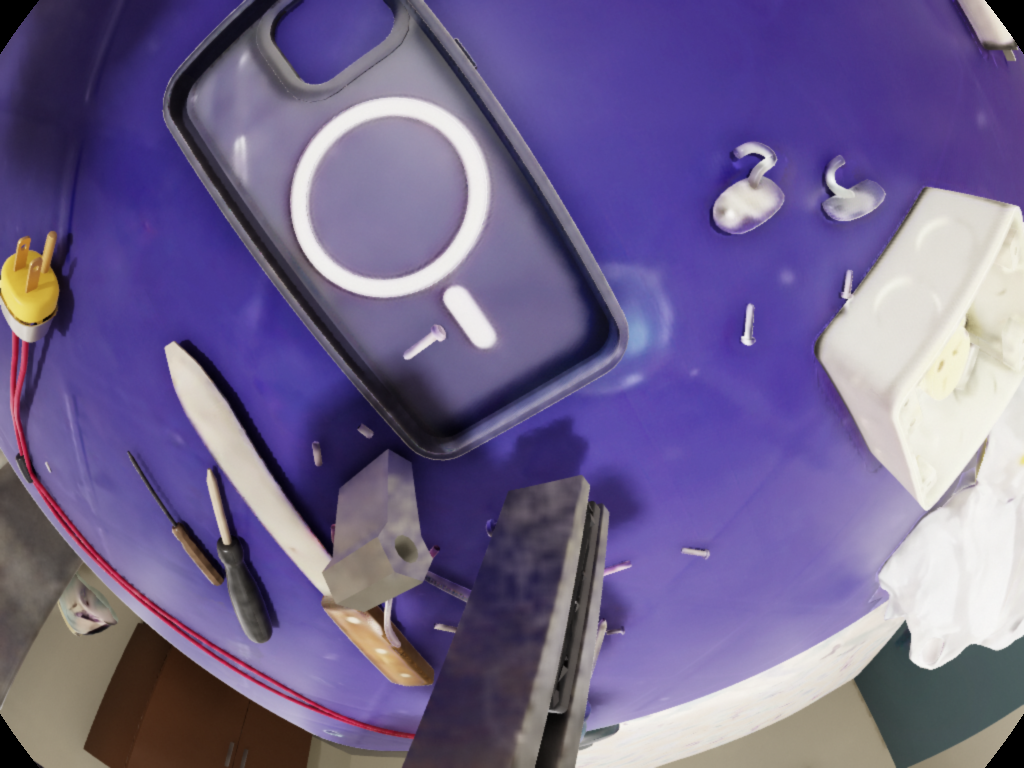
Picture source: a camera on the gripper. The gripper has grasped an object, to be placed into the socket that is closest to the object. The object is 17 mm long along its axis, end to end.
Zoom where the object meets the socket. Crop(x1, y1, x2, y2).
crop(380, 470, 570, 660)
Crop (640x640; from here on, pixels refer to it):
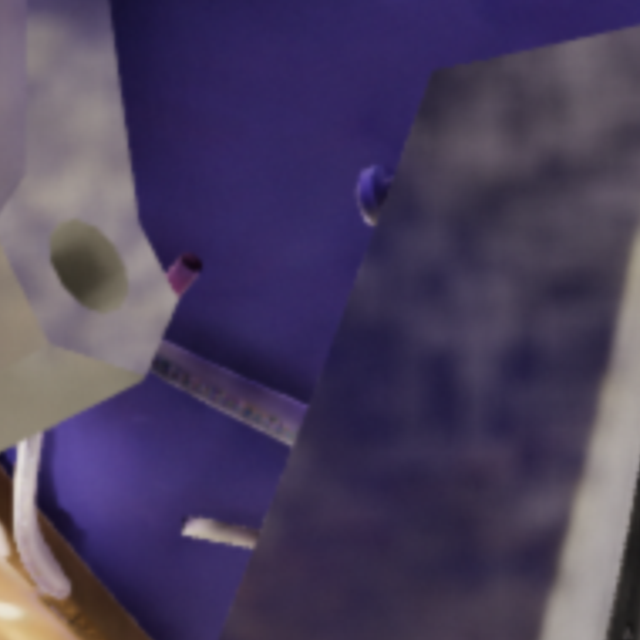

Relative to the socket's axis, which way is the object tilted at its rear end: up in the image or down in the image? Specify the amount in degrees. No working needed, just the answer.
down, 10°

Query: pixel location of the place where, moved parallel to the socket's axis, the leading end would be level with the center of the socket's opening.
(118, 346)

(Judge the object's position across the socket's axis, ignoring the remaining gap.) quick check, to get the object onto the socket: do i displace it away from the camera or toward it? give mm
away from the camera, 2.5 mm

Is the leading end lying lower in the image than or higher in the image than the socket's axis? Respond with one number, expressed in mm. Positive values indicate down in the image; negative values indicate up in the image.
7.3

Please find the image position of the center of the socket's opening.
(89, 265)

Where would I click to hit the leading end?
(369, 203)

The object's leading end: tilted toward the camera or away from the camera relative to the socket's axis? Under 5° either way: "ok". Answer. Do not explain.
ok

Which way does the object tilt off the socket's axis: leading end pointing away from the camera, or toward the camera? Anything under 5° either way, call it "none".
none

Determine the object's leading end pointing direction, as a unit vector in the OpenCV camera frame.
[-0.84, 0.44, 0.31]

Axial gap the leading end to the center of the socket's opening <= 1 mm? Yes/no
no
